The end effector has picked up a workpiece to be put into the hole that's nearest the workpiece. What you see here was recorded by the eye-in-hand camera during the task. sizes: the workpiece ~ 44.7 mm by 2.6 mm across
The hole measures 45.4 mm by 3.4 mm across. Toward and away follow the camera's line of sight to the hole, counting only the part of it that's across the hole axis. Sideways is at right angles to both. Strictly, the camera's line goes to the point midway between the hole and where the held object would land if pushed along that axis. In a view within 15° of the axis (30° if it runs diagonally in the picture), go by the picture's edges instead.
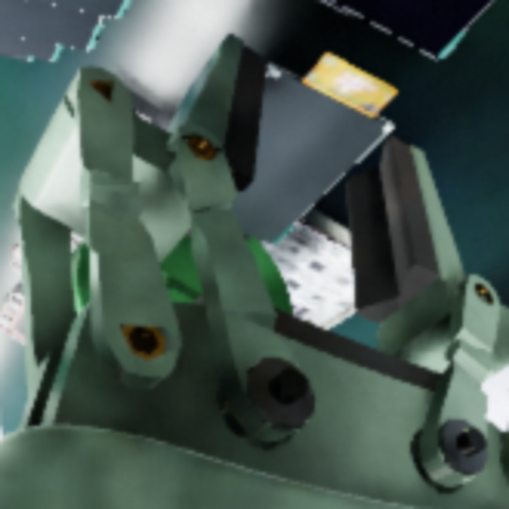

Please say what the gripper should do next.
Swing the workpiece's rear end 2 degrees toward the bottom of the picture and 6 degrees toward the viewer, pivoting on its leading end. Roll it 19 degrees clockwise, as seen from its rear end. Shift the workpiece 10 mm toward the bottom of the picture and 21 mm toward the viewer. Then guide it straight in.
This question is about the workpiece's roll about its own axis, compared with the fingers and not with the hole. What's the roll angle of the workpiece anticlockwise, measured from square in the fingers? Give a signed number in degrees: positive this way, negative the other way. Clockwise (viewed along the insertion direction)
13
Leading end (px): (219, 226)
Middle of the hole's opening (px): (194, 295)
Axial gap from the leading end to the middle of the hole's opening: 6 mm
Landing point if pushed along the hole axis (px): (210, 235)
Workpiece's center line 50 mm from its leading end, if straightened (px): (311, 136)
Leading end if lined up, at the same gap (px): (204, 287)
